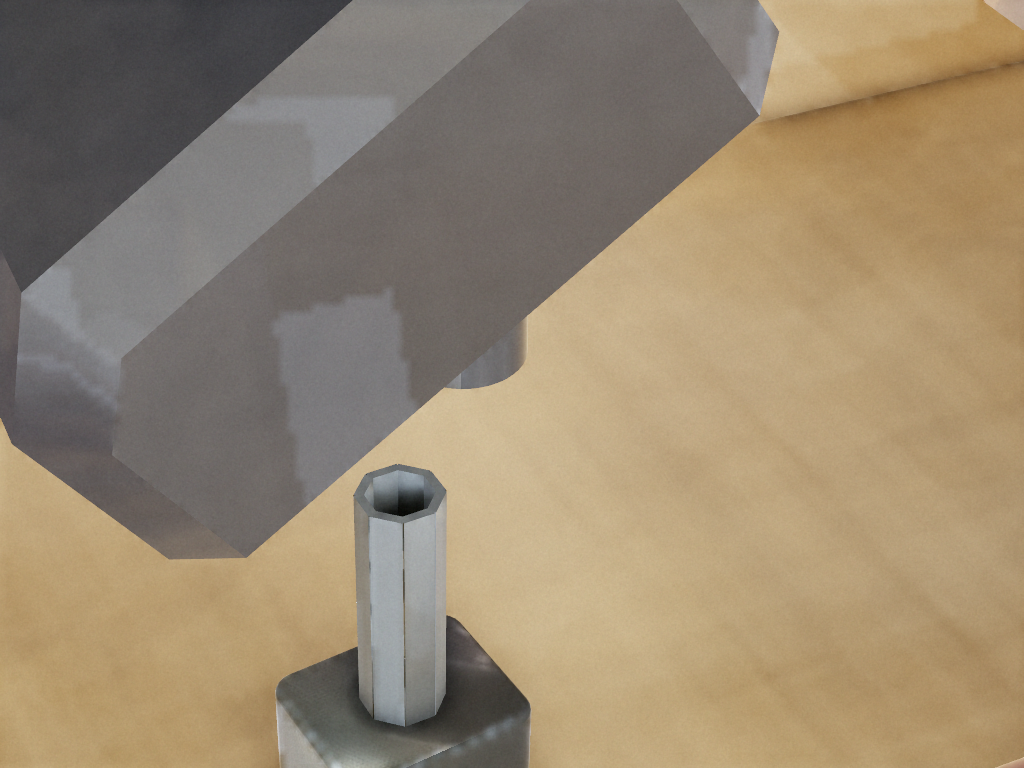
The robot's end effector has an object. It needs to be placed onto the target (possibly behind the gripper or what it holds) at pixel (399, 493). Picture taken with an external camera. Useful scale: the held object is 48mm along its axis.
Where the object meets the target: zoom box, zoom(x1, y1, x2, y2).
zoom(280, 320, 600, 640)
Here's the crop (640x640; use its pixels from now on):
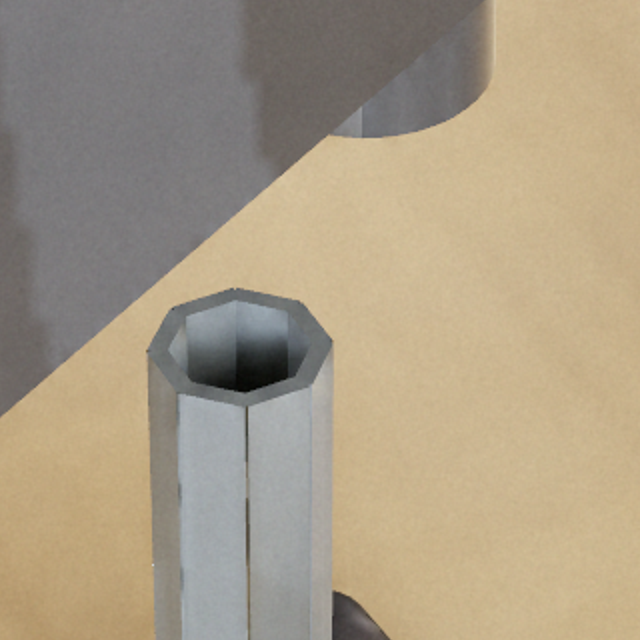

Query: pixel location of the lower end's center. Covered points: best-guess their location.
[366, 58]

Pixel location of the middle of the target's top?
[239, 346]

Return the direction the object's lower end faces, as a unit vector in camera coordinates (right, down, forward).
[-0.01, 0.79, 0.62]

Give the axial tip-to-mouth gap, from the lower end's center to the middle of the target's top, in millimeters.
25.1

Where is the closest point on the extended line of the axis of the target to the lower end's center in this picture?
[236, 54]

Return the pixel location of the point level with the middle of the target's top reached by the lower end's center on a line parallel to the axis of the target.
[363, 349]

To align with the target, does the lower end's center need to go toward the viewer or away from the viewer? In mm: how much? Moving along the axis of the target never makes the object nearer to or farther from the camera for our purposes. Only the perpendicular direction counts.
0.5 mm away

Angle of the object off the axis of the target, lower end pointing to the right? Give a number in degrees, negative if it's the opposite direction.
1
